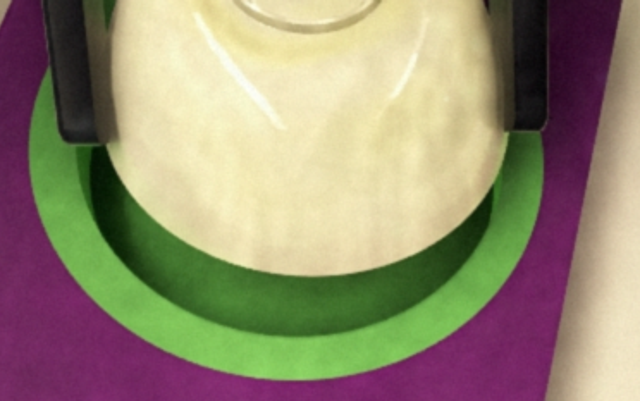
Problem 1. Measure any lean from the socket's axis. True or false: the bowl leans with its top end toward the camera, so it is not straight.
False

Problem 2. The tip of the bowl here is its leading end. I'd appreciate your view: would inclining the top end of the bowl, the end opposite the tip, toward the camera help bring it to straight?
Yes

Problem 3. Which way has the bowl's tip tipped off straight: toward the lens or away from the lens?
Toward the lens, by 5.9°.

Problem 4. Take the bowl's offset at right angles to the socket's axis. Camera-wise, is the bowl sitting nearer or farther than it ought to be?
farther

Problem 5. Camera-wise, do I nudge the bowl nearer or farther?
nearer

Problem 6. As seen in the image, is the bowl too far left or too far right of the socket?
Too far right
